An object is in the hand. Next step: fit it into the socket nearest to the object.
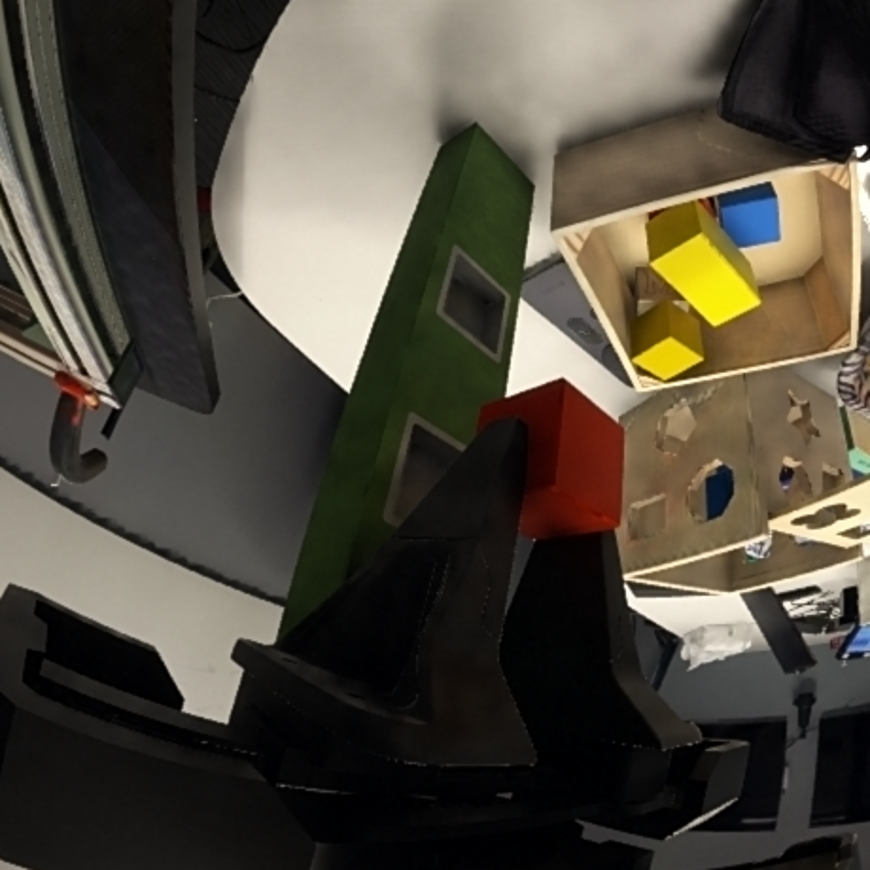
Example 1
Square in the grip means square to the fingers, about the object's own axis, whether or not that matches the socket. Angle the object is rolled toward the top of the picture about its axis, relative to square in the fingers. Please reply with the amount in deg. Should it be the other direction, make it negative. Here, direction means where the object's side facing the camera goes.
1
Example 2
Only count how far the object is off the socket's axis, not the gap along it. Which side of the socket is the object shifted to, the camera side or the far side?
The camera side, 2 mm.
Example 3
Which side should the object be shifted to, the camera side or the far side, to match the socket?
The far side, 2 mm.
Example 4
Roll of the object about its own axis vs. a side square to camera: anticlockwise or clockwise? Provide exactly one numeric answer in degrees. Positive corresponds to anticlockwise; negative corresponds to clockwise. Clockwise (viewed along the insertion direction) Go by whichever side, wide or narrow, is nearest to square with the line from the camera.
-32
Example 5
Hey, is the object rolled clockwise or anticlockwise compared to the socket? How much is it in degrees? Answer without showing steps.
clockwise, 2 degrees
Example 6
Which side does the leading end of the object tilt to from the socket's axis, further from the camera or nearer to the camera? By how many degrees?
further, 2 degrees
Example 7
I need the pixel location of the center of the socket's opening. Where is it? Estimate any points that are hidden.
[438, 486]
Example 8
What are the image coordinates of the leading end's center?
[507, 474]
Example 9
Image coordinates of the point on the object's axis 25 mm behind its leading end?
[586, 455]
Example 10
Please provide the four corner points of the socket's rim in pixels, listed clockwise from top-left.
[414, 421], [478, 461], [463, 546], [391, 514]
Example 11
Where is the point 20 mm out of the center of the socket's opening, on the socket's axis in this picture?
[489, 477]
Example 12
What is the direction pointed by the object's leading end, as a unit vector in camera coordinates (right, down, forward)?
[-0.71, 0.35, 0.61]
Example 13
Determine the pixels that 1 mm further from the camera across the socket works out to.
2.4
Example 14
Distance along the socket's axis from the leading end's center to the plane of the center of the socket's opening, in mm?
27 mm
